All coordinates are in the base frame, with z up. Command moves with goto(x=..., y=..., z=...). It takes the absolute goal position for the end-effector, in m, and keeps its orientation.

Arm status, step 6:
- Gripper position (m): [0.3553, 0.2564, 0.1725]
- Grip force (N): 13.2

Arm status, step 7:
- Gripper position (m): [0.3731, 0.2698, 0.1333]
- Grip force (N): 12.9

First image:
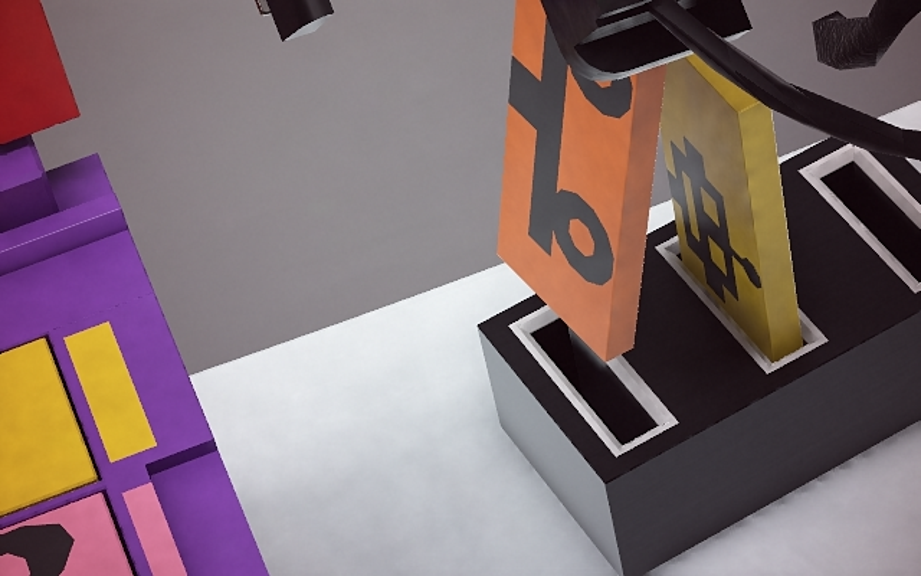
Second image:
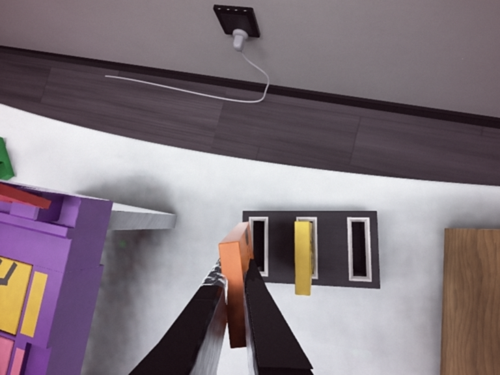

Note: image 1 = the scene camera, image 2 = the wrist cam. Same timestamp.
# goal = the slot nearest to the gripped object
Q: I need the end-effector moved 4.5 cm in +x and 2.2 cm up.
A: goto(x=0.4181, y=0.2698, z=0.1553)
